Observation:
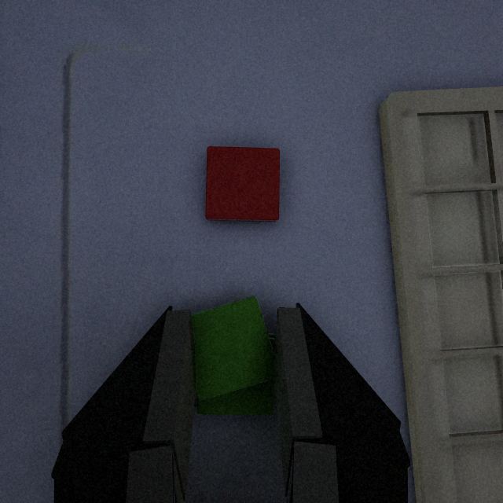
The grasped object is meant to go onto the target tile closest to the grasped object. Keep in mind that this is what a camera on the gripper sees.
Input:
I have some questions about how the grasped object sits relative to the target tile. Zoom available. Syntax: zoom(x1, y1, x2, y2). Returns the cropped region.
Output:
zoom(70, 180, 360, 470)
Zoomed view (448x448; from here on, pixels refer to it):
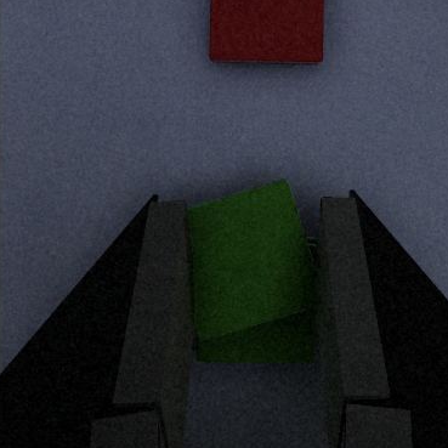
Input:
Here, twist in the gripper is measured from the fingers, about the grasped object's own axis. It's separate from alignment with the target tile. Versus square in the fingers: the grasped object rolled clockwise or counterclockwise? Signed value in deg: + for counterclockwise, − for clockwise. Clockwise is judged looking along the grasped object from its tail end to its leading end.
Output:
+16.4
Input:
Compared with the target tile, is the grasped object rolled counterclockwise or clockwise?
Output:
Counterclockwise
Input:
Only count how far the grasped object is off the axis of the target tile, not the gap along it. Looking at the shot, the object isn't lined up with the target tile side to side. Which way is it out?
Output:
Left
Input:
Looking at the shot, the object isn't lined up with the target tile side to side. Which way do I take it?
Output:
Right
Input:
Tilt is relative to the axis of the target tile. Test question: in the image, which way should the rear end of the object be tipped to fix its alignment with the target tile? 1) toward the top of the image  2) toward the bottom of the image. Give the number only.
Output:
1
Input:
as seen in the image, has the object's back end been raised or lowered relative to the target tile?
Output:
it's been lowered.
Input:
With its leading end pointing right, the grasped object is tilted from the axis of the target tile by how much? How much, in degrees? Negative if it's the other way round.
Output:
+1.3
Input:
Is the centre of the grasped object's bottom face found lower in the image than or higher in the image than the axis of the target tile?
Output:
Higher
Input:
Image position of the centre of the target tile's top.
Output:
(257, 303)
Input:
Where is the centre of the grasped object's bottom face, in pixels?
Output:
(243, 257)
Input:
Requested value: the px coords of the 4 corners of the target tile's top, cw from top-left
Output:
(200, 241), (317, 244), (314, 365), (195, 362)
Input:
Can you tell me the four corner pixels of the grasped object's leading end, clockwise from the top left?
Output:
(158, 215), (287, 176), (324, 298), (200, 334)
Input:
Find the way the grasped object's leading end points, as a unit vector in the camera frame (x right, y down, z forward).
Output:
[-0.02, -0.15, 0.99]
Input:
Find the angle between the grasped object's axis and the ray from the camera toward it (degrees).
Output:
21.8 degrees
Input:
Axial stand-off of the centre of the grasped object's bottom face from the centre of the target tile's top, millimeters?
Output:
Can't tell exactly when looking along the axis: probably 13 to 28 mm. A look from the side would settle it.
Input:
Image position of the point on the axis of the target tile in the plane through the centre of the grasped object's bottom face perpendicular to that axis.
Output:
(258, 323)
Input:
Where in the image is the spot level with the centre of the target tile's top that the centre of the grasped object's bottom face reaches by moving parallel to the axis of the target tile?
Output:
(243, 244)
